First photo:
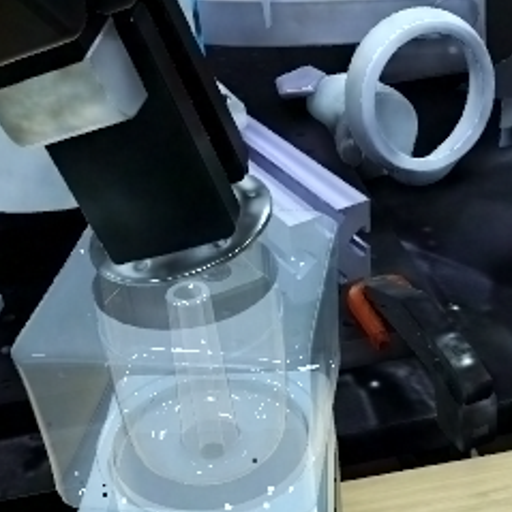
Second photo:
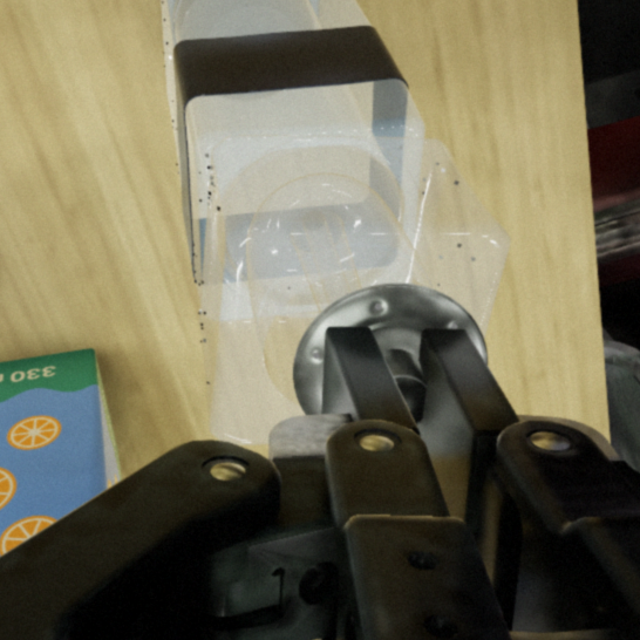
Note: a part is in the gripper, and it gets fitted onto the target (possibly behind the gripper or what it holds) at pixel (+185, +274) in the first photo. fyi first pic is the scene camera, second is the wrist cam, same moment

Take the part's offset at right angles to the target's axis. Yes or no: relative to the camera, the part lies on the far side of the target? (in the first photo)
Yes
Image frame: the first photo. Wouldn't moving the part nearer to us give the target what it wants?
Yes
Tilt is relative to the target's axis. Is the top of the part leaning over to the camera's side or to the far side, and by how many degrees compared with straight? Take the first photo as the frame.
To the camera's side, 3 degrees.
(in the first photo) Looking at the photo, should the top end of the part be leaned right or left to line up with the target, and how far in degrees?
Right, 10°
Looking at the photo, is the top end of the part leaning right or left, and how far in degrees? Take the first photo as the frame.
Left, 10°
